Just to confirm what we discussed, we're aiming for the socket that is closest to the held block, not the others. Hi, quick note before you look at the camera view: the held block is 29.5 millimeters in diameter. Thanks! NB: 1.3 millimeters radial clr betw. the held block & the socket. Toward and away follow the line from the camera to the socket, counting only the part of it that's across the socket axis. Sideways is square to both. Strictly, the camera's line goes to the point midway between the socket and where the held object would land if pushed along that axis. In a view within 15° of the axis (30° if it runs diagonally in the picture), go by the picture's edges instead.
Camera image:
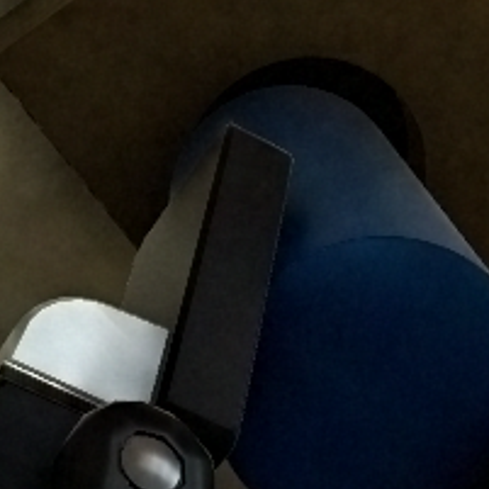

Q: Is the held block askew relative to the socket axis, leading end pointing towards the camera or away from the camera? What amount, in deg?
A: away, 3.8°

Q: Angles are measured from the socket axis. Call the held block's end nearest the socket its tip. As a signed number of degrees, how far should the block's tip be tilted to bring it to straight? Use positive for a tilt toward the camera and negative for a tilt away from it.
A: +3.8°
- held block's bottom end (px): (285, 198)
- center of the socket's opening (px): (305, 177)
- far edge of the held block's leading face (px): (333, 293)
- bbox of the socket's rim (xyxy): [183, 57, 425, 290]
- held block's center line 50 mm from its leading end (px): (356, 351)
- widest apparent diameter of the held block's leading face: 232 px
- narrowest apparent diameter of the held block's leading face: 218 px
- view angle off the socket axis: 22.4°
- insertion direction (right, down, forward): [-0.17, -0.36, 0.92]
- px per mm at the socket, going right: 7.7
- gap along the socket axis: 3.7 mm
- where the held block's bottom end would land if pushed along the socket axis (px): (280, 187)
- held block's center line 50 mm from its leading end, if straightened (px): (371, 378)
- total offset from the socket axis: 3.5 mm
